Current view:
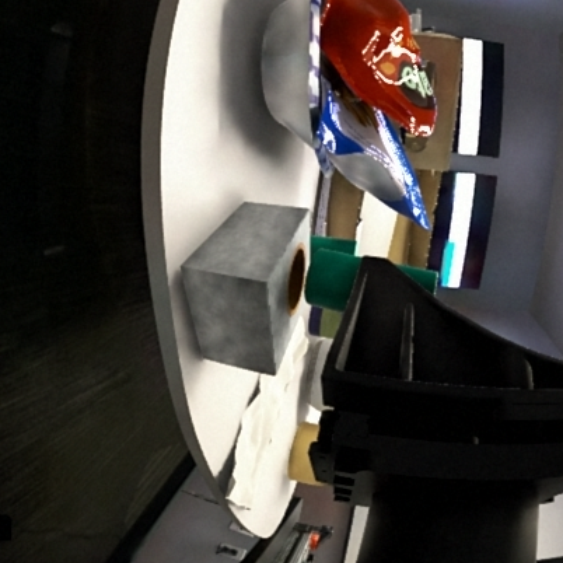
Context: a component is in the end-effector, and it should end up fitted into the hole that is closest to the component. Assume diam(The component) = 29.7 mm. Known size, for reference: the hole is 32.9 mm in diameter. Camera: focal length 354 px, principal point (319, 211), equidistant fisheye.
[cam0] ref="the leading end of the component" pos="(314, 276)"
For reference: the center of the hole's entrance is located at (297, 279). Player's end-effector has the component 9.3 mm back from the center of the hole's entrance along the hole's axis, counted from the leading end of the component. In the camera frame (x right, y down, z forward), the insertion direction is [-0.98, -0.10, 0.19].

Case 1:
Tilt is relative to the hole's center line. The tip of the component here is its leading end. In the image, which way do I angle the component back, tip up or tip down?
Tip down
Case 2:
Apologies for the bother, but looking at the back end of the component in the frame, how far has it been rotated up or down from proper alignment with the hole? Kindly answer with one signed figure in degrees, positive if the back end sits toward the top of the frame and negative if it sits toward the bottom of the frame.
-5.4°
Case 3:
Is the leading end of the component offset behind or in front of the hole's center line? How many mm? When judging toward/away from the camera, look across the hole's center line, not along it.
Unclear from this view: probably between 13.0 mm in front and 1.0 mm behind. A closer look or another angle would help.
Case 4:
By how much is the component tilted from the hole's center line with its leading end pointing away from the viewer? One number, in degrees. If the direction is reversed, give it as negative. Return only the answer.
6.3
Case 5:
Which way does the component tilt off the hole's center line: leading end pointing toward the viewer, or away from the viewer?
away
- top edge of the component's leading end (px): (321, 248)
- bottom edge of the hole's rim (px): (292, 310)
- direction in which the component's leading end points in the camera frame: [-0.94, -0.17, 0.31]
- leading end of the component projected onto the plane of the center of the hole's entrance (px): (297, 273)
